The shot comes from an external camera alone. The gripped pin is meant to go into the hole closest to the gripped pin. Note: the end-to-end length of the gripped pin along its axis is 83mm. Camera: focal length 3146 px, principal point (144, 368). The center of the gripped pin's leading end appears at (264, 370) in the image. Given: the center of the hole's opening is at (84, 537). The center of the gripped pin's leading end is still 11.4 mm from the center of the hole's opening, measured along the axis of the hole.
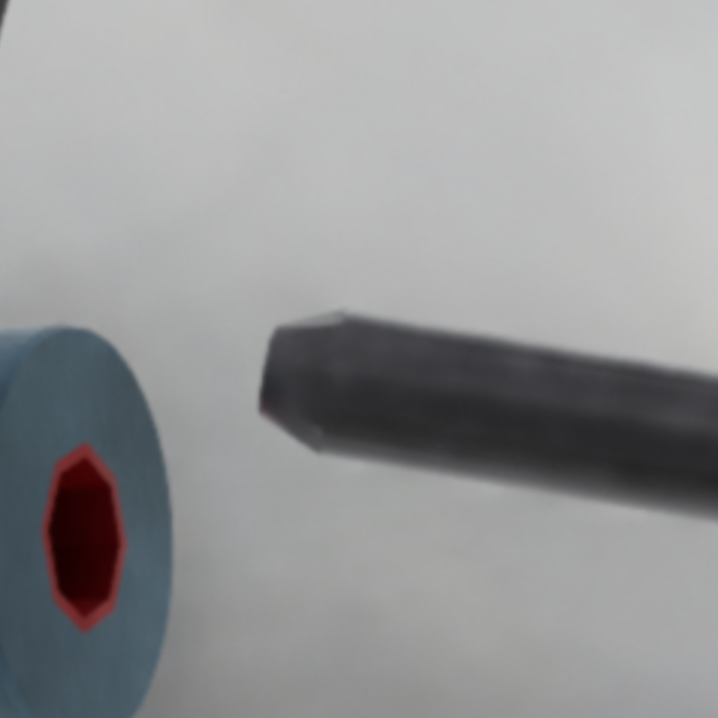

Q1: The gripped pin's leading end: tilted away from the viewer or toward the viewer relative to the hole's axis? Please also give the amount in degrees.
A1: toward, 21°

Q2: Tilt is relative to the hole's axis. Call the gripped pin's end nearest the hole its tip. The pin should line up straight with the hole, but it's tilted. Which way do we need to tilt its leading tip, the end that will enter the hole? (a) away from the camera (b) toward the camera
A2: a

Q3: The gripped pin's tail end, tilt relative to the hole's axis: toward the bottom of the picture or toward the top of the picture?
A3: down

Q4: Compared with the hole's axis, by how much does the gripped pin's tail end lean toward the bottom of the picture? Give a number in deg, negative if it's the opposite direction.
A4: 12

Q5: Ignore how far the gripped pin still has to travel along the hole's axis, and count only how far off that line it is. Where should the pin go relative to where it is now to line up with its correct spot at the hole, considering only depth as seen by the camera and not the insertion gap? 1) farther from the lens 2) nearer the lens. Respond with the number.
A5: 2

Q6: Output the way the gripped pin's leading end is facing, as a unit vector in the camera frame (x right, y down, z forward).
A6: [-0.98, -0.17, 0.08]

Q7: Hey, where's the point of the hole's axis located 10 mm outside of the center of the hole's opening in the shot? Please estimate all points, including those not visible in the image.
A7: (240, 532)

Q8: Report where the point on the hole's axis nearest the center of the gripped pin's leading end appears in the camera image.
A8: (263, 531)

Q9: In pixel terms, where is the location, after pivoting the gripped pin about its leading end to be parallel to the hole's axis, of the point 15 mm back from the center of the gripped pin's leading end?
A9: (512, 356)

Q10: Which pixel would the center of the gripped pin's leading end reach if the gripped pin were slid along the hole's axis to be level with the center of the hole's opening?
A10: (87, 380)
